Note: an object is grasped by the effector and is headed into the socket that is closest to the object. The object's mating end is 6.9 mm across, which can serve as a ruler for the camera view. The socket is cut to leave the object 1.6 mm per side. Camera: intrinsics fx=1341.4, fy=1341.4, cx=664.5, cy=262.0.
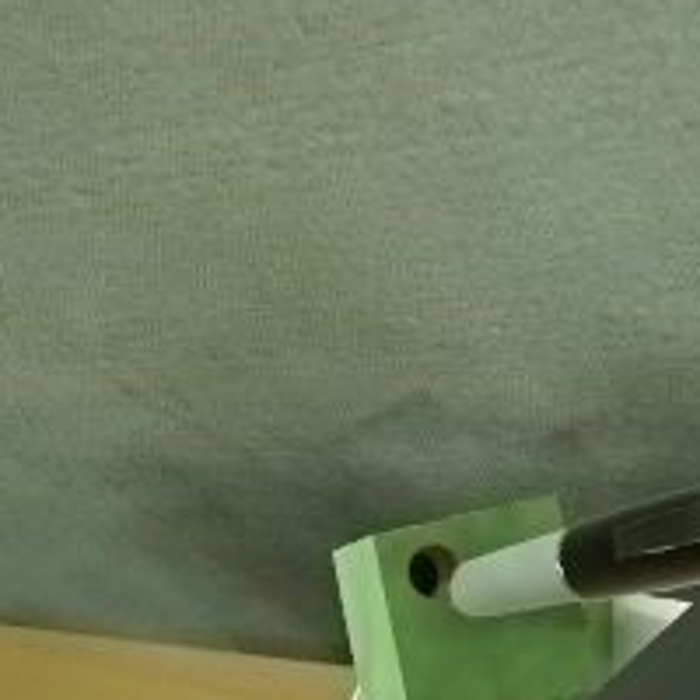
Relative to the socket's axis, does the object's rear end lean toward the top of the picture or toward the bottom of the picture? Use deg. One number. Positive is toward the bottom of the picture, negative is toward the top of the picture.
0
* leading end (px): x=441, y=596
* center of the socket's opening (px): x=434, y=570
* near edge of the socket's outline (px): x=410, y=577
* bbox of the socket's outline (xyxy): [409, 545, 457, 596]
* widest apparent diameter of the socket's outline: 52 px
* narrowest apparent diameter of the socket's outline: 48 px
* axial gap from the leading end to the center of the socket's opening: 2.5 mm
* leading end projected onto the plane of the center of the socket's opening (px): x=437, y=597
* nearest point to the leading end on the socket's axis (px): x=438, y=569
